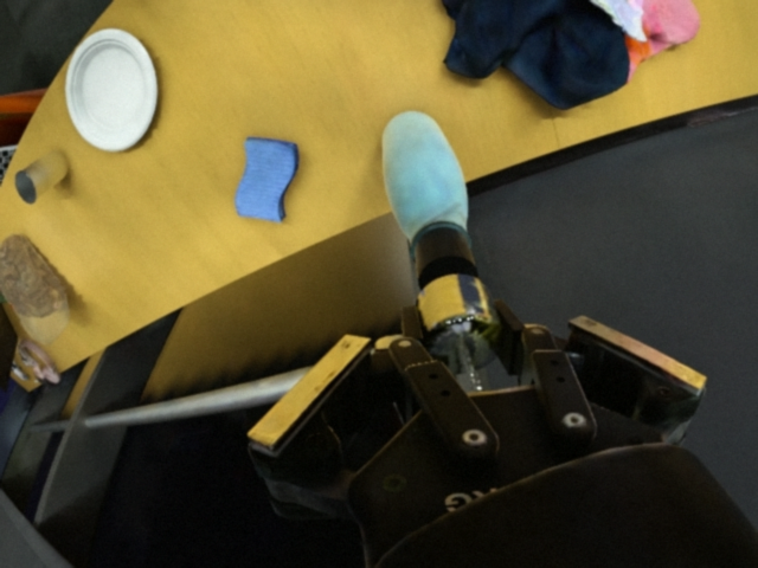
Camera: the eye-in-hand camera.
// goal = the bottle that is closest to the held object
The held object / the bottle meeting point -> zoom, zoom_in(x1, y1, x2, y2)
zoom_in(340, 220, 500, 380)
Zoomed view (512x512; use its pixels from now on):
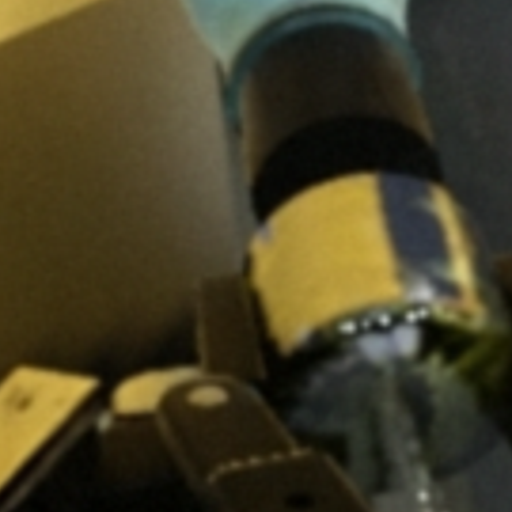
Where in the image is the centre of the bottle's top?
(348, 192)
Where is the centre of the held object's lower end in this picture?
(364, 272)
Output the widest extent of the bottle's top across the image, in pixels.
194 px
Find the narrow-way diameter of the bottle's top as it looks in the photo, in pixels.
144 px
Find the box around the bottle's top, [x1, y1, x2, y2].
[250, 114, 442, 261]
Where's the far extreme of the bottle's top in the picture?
(363, 260)
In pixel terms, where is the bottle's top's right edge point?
(443, 170)
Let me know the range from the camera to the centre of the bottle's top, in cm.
19.1 cm
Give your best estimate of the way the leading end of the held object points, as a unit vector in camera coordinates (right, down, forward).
[0.02, -0.61, 0.79]
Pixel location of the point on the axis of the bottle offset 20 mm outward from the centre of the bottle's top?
(366, 275)
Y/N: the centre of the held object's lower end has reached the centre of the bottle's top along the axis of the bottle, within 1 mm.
no
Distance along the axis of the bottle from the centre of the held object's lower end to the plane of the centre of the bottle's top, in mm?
21 mm
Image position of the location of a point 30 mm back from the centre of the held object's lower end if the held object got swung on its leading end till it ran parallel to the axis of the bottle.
(396, 425)
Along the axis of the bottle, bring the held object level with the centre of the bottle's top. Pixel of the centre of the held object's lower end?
(344, 184)
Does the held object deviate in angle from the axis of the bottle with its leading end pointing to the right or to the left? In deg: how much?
right, 0.1°
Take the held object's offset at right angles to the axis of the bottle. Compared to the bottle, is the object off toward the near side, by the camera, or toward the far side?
Toward the near side, 2 mm.
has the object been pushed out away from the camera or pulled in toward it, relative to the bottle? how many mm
pulled in toward the camera, 2 mm
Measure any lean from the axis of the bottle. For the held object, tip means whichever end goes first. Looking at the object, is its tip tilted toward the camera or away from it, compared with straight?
away
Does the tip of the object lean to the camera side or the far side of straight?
It leans to the far side, by 4.0°.
